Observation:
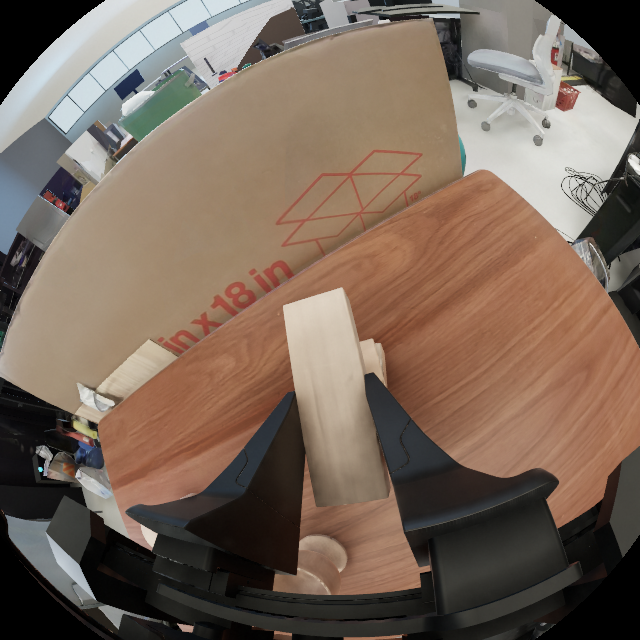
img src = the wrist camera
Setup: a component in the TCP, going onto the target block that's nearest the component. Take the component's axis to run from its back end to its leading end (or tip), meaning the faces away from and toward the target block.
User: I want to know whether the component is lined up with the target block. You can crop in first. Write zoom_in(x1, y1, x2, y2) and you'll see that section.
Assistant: zoom_in(180, 210, 510, 540)
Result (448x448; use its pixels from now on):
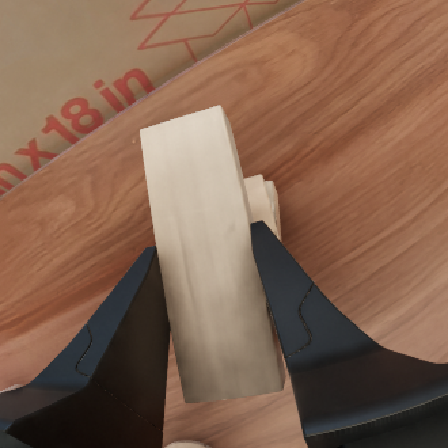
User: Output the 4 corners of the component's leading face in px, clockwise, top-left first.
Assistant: (155, 143), (229, 121), (286, 377), (198, 390)
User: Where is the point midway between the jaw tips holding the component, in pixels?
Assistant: (203, 248)
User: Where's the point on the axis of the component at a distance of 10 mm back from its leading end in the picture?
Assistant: (208, 252)
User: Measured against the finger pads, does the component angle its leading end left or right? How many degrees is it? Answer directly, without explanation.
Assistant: 0°
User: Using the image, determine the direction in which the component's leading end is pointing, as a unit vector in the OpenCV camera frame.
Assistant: [0.29, 0.33, 0.90]
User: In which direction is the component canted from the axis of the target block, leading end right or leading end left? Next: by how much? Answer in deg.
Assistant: 0°
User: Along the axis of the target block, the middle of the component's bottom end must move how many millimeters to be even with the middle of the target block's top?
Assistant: Hard to tell when looking along the axis: about 21 to 37 mm. A look from the side would settle it.
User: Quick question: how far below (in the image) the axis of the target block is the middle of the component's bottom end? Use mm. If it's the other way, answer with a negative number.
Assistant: 18.2
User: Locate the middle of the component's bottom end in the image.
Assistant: (215, 254)
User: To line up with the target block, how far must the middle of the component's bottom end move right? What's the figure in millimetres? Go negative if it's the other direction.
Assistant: 2.2
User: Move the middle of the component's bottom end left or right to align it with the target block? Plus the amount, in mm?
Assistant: Right, 2.2 mm
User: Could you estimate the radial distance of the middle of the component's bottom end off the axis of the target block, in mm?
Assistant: 18.4 mm
